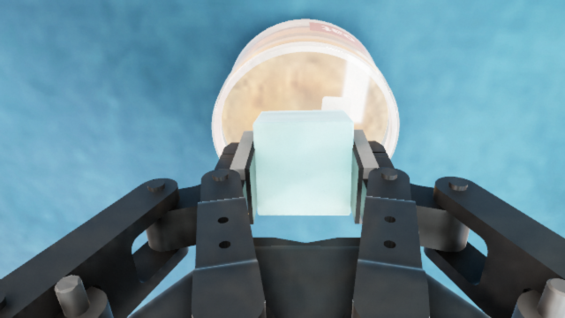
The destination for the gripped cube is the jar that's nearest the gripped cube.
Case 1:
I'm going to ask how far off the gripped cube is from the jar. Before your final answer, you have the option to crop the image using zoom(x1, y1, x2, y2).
zoom(110, 0, 420, 310)
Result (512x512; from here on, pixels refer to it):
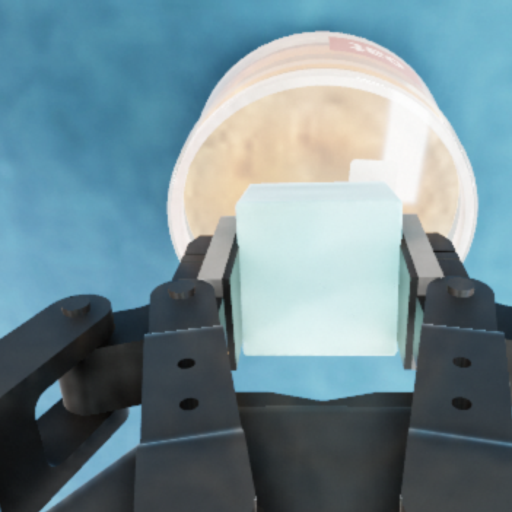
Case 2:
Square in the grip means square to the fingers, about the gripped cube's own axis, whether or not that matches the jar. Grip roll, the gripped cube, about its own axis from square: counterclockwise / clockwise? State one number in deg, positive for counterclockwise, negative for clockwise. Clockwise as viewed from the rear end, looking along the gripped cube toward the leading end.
0
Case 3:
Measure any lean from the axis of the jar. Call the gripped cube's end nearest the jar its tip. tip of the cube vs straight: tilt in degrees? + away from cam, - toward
+18°
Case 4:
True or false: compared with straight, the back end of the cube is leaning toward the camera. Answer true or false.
true
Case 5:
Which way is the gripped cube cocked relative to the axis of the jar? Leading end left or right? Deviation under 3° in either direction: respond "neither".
neither
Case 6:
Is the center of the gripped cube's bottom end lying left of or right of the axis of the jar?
left
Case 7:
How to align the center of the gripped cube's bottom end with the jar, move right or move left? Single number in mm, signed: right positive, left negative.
0.9
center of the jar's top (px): (320, 227)
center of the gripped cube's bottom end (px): (318, 249)
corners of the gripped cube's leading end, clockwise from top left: (248, 183), (386, 180), (384, 311), (254, 313)
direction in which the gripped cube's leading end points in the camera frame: [0.04, -0.26, 0.97]
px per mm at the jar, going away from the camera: 3.0
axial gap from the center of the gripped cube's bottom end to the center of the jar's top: 11.9 mm
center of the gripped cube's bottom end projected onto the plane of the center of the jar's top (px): (317, 227)
